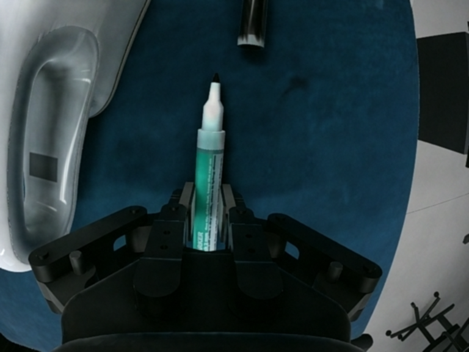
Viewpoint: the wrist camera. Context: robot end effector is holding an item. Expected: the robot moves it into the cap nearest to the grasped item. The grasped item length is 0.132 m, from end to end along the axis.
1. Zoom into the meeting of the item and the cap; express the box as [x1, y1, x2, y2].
[160, 0, 290, 130]
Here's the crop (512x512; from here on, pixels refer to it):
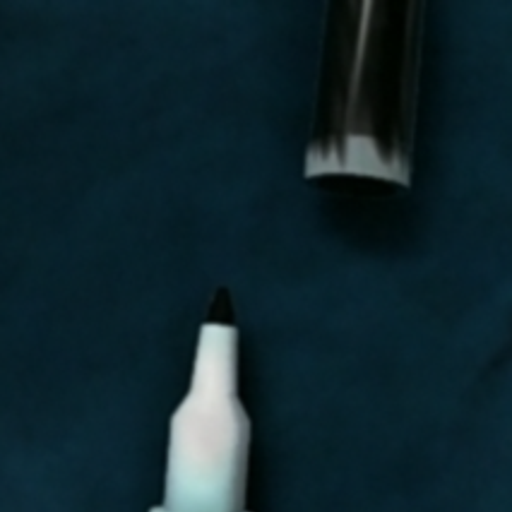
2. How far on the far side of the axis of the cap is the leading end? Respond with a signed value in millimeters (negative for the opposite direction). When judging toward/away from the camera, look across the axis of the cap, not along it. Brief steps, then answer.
Leading end at [223, 287], cap at [356, 187]
Gap along the axis ≈ 17.7 mm
Pushed straight in, it lands at [234, 173]
Its miss has a component of 1.9 px to the near side
Scale that way ≈ 1.51 px/mm
Offset = 1.9 / 1.51 = 1.3 mm
Answer: -1.3
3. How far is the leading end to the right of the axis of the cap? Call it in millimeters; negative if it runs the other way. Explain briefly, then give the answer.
Leading end at [223, 287], cap at [356, 187]
Gap along the axis ≈ 17.7 mm
Pushed straight in, it lands at [234, 173]
Its miss has a component of 122.6 px left
Scale that way ≈ 6.78 px/mm
Offset = 122.6 / 6.78 = 18.1 mm
Answer: -18.1
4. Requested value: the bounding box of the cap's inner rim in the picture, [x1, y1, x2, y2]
[314, 176, 398, 197]
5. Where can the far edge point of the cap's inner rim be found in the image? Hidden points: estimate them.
[353, 195]
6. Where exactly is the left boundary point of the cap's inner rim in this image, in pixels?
[314, 182]
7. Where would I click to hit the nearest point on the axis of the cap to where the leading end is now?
[345, 299]
